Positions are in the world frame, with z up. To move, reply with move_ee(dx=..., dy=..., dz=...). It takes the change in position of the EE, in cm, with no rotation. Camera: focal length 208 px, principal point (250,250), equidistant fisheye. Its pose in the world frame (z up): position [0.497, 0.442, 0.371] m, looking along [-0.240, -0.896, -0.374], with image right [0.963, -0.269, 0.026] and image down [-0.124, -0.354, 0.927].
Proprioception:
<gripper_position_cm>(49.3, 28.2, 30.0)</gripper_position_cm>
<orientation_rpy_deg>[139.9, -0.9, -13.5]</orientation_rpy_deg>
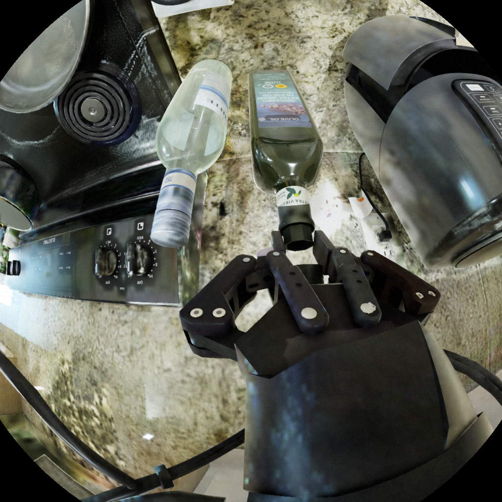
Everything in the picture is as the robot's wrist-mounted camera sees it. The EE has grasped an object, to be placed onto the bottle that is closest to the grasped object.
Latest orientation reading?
[139.9, -0.9, -13.5]
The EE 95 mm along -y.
move_ee(dx=0.0, dy=-9.5, dz=0.0)
